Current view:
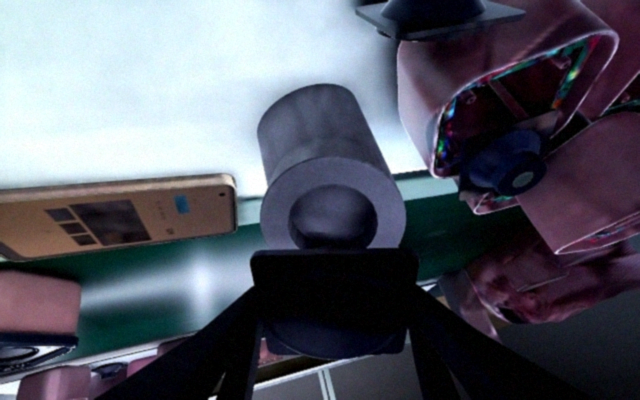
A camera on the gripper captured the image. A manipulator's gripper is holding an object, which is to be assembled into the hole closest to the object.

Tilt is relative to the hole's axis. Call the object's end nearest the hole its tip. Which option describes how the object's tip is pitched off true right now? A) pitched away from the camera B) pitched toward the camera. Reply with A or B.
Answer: B
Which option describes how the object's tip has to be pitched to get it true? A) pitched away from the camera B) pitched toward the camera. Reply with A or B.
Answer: A
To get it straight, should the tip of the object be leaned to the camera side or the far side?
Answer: Lean it 4° to the far side.
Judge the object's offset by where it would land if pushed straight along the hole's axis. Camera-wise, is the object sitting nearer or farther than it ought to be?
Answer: farther
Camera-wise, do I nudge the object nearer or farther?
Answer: nearer
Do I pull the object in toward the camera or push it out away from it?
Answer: Pull it in toward the camera, 3 mm.
